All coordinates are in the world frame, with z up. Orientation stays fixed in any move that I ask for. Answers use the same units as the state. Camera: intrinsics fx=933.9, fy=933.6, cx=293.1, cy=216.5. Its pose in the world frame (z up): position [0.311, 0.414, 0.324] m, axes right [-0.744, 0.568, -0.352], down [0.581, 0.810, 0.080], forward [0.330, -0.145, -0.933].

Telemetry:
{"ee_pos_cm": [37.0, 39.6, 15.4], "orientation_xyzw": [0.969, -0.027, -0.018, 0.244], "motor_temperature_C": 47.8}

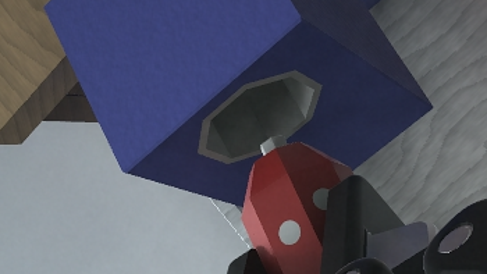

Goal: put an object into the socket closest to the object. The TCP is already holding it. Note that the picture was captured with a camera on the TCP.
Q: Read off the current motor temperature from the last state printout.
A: 47.8 C
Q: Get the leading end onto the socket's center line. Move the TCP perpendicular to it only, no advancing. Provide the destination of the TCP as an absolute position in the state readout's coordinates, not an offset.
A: [36.9, 39.5, 15.7]
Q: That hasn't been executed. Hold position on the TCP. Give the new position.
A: [37.0, 39.6, 15.4]
